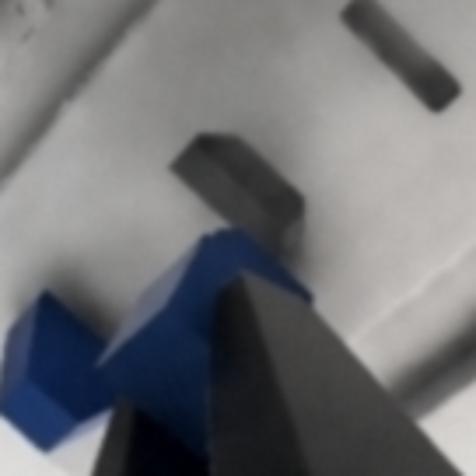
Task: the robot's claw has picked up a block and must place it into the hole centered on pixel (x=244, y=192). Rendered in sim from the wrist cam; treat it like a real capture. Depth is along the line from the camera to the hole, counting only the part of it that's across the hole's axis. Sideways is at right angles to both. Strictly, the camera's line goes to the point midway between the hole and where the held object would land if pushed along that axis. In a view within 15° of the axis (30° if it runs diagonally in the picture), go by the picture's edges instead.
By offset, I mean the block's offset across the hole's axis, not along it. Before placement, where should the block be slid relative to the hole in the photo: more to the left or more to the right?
It should be slid more to the left.
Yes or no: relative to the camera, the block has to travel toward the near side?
Yes
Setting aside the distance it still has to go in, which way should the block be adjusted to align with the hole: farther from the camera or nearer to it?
Nearer
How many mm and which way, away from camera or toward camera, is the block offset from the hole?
7.9 mm away from the camera.
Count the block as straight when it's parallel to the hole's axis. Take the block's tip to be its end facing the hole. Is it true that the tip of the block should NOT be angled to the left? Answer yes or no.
yes
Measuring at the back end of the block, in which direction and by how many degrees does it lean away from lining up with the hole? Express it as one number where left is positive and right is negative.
-2°
